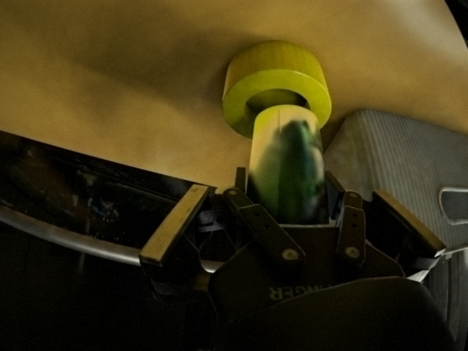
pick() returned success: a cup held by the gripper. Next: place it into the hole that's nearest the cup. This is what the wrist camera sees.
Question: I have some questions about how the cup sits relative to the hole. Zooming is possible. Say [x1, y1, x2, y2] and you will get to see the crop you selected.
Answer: [200, 50, 400, 250]
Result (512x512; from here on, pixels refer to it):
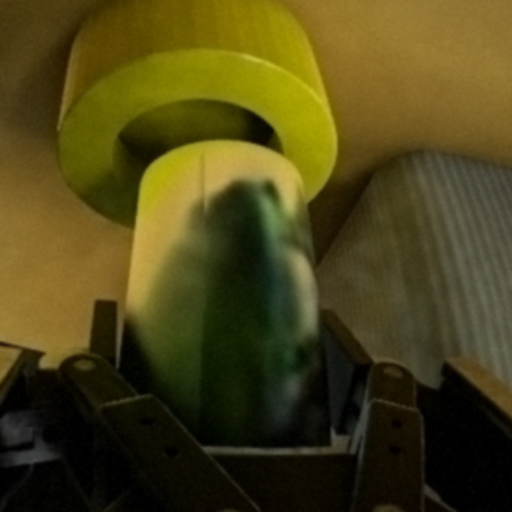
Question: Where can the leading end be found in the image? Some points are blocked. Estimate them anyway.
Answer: (221, 178)
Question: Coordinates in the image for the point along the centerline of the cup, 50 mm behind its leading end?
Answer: (223, 332)
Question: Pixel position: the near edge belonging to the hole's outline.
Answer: (190, 98)
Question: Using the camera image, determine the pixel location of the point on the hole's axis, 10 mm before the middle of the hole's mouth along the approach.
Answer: (198, 187)
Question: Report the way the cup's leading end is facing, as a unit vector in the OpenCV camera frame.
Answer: [0.07, -0.97, 0.25]
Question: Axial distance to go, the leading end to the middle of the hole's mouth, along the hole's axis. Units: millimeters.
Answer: 4.7 mm
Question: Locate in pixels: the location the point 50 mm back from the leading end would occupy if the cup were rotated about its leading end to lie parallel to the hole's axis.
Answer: (229, 321)
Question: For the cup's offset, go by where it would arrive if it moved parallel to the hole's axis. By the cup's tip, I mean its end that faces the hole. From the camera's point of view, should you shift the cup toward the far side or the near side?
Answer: The near side
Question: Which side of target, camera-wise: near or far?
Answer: Far.
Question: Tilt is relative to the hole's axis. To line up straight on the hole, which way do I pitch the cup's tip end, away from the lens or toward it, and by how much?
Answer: Away from the lens, 10°
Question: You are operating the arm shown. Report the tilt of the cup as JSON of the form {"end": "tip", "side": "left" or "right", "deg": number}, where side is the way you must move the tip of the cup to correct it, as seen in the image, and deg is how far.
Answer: {"end": "tip", "side": "left", "deg": 2}
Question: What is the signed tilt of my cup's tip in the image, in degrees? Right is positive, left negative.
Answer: 2°
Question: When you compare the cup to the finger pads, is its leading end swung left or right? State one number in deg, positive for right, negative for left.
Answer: 1
